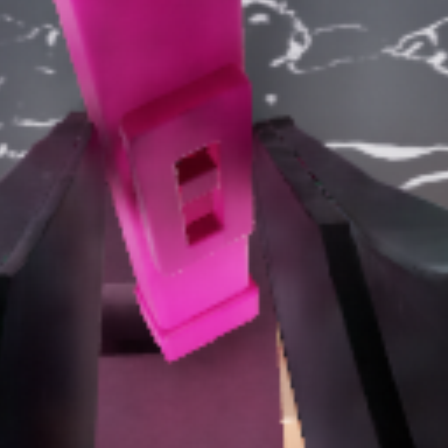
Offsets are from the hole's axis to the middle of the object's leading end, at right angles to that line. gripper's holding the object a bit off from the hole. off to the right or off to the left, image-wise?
to the right
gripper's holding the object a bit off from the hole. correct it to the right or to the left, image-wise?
to the left
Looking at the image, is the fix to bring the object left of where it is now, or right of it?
The fix is to bring it left.
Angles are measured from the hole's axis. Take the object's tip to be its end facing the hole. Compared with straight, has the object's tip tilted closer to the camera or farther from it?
Farther from the camera.
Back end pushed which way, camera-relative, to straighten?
Away from the camera.
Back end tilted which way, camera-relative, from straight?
Toward the camera.
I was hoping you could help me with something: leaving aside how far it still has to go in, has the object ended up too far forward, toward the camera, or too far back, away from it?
forward
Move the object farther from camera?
Yes
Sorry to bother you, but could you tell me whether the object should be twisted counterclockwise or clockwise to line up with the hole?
Clockwise
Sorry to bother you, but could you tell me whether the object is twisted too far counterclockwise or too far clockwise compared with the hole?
Counterclockwise
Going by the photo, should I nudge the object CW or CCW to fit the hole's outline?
Nudge it 28° CW.
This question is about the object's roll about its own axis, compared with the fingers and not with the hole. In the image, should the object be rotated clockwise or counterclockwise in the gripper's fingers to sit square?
clockwise
